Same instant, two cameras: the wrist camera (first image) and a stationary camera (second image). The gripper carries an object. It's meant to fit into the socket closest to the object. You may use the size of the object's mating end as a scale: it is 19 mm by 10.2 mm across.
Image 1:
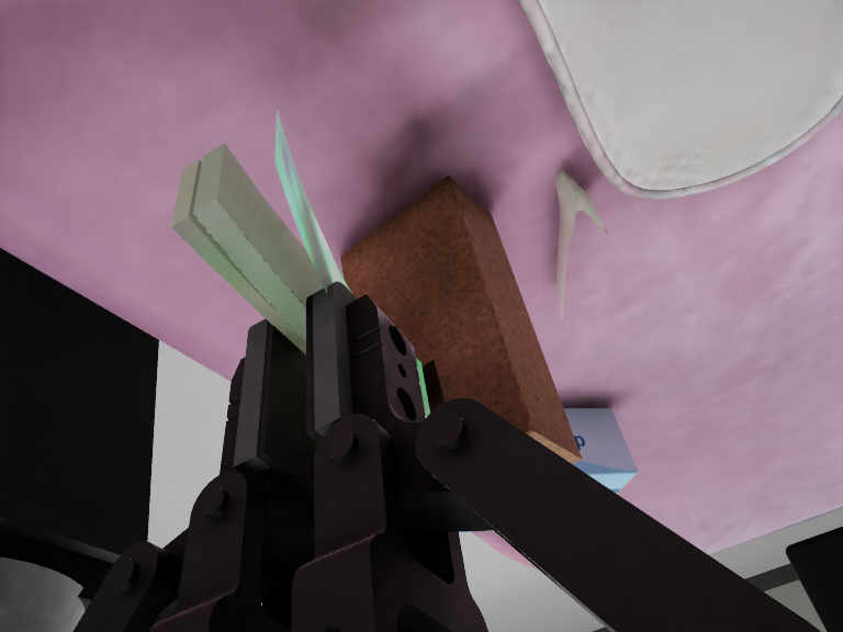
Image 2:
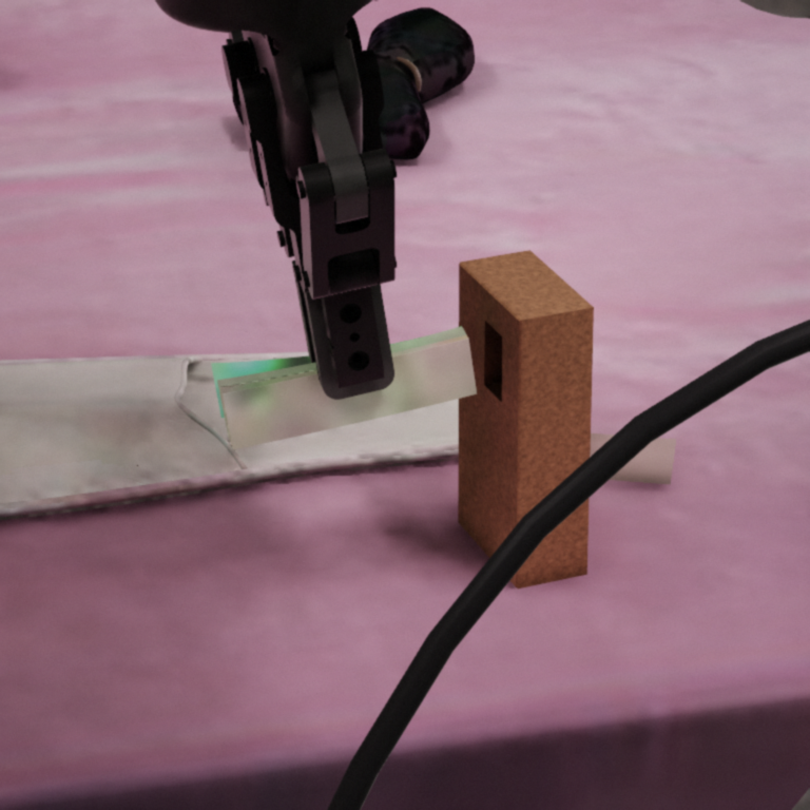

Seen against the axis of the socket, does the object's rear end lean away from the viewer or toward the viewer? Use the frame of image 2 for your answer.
away
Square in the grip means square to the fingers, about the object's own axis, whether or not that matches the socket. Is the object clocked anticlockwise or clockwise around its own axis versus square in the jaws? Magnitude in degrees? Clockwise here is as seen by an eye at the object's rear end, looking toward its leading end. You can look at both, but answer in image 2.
anticlockwise, 1°
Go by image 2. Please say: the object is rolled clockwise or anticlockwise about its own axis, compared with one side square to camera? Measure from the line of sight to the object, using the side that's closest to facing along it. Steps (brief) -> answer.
Across its leading end, its midline runs from (465,332) to (473,387)
Square to the camera, that would run from (462,329) to (476,390)
So it's rolled about 27° clockwise
=> clockwise
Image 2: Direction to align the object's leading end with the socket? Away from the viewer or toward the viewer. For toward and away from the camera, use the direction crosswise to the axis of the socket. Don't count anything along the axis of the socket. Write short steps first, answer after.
Image 2: leading end at (469,359), socket at (493,361)
Image 1: leading end at (409,397), socket at (422,405)
Let g be the gap along the axis, d the offset away from image 2's camera, and s the offset downward in image 2
s ≈ -1.7 mm
In image 2 it looks 7.0 mm out along the axis: 0.93 g + 0.37 d = 7.0
In image 1 it looks -0.3 mm across the axis (down is positive): -0.97 d - 0.23 s = -0.3
Solving: g = 7.2 mm, d = 0.7 mm
=> toward
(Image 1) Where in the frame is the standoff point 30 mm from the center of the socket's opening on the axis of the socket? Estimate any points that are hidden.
(342,364)
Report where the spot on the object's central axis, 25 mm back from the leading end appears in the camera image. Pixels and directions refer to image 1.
(355,341)
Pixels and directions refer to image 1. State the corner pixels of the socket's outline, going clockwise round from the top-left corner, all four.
(396,382), (433,359), (451,430), (410,453)
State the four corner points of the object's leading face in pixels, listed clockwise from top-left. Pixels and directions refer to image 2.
(462,325), (468,338), (477,394), (470,380)
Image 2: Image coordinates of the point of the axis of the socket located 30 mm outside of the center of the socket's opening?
(401,377)
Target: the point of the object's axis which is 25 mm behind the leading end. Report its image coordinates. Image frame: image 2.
(389,377)
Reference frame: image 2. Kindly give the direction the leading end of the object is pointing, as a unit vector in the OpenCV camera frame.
[0.97, -0.21, 0.11]
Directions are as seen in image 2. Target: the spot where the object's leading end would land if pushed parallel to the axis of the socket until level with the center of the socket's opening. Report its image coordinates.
(491,355)
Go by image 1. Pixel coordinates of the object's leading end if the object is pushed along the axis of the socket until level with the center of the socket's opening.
(427,406)
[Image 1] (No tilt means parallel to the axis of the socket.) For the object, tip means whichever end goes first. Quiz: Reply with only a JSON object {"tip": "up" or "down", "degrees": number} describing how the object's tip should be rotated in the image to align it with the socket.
{"tip": "up", "degrees": 13}
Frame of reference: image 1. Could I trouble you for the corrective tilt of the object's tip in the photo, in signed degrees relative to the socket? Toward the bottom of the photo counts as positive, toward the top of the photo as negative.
-13°
